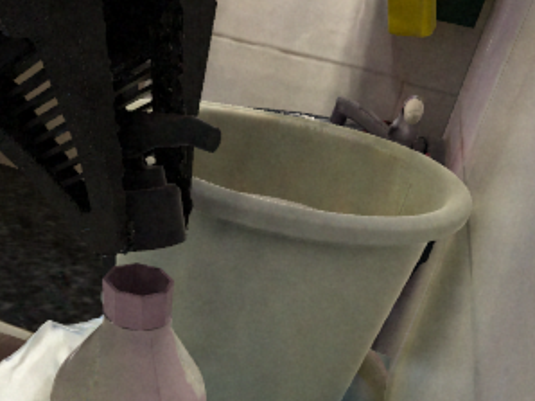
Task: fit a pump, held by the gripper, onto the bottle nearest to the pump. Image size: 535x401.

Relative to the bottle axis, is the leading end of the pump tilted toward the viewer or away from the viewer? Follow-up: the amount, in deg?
toward, 14°
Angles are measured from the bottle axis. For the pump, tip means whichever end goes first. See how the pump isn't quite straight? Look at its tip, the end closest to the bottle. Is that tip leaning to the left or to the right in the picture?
Right
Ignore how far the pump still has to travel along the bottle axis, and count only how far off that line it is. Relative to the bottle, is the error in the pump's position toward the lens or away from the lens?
Away from the lens
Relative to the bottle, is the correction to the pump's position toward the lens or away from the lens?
Toward the lens
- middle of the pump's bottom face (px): (144, 242)
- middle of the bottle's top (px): (139, 279)
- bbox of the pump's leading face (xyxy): [101, 233, 187, 253]
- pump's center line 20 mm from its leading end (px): (134, 183)
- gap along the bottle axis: 11 mm
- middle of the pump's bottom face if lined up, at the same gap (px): (140, 251)
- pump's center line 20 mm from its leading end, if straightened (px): (146, 187)
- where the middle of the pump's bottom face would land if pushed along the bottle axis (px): (143, 270)
